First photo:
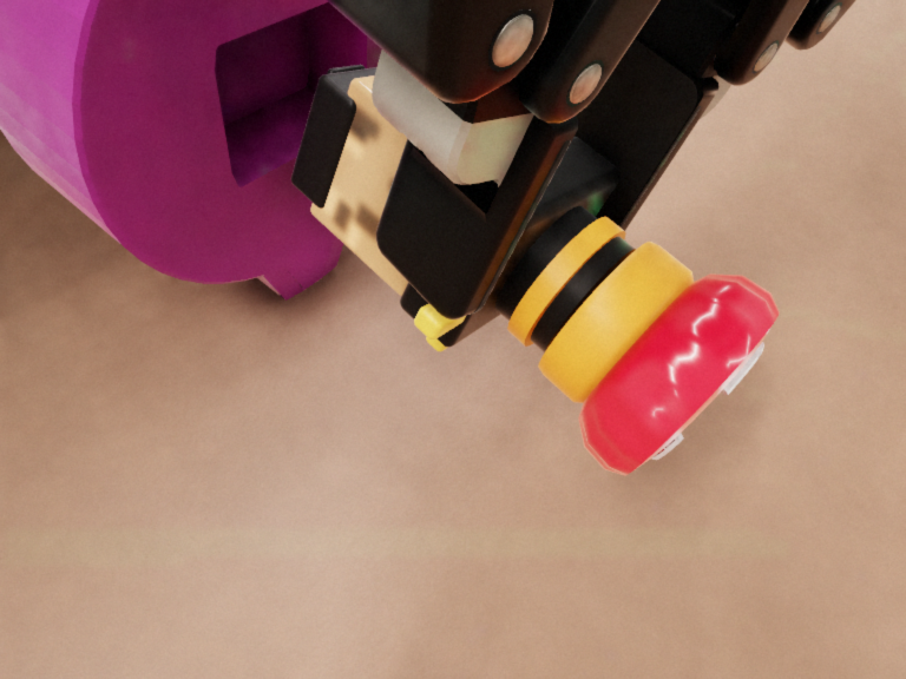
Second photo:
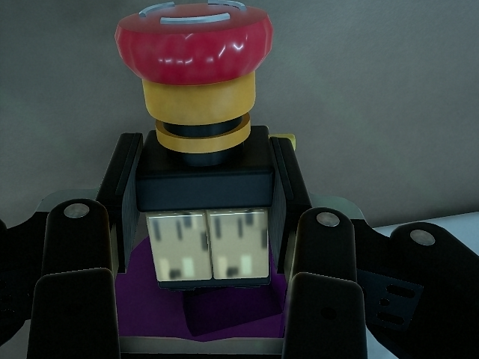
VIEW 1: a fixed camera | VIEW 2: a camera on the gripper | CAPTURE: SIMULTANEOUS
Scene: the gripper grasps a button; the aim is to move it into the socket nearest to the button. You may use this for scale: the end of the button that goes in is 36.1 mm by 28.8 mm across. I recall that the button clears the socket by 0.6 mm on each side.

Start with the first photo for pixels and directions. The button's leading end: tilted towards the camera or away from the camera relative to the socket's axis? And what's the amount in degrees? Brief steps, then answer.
If it were straight, the button would be seen about 55° from end-on
It's seen about 59° from end-on
Its rear end leans 59 - 55 = 4° away from the camera, so its leading end points towards the camera
So: Towards, 4°
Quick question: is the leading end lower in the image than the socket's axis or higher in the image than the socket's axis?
Higher
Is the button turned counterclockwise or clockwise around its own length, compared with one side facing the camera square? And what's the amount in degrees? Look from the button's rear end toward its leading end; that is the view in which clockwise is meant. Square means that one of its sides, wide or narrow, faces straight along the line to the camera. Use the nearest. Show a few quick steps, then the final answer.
Across its leading end, its midline runs from (349, 160) to (384, 59)
Square to the camera, that would run from (330, 159) to (402, 64)
So it's rolled about 33° counterclockwise
So: Counterclockwise, 33°
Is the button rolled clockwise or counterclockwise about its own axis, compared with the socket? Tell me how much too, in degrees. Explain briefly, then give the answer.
Across its leading end, its midline runs from (349, 160) to (384, 59)
Matched to the socket, that would run from (359, 156) to (372, 62)
So it's rolled about 15° clockwise
So: Clockwise, 15°
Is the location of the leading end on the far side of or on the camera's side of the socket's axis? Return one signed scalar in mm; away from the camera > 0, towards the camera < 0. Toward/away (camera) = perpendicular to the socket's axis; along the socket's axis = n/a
+4.3
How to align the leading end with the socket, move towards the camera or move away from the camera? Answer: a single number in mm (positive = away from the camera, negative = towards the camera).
-4.3
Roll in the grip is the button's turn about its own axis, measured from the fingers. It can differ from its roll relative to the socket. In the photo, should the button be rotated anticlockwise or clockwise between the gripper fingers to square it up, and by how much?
It should be rotated 3° anticlockwise between the fingers.
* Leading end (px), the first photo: (365, 112)
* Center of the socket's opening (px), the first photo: (300, 89)
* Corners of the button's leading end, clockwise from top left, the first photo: (314, 68), (441, 51), (403, 145), (284, 178)
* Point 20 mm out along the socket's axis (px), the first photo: (374, 135)
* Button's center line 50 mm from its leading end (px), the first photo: (556, 274)
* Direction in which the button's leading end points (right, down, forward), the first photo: [-0.71, -0.66, 0.23]
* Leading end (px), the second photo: (216, 266)
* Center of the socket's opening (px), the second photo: (232, 288)
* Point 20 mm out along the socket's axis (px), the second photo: (229, 251)
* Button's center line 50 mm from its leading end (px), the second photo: (204, 133)
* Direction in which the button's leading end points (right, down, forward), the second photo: [0.04, 0.86, 0.51]
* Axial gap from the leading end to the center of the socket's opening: 12.9 mm
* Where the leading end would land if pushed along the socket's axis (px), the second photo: (218, 290)
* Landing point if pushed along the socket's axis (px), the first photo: (319, 84)
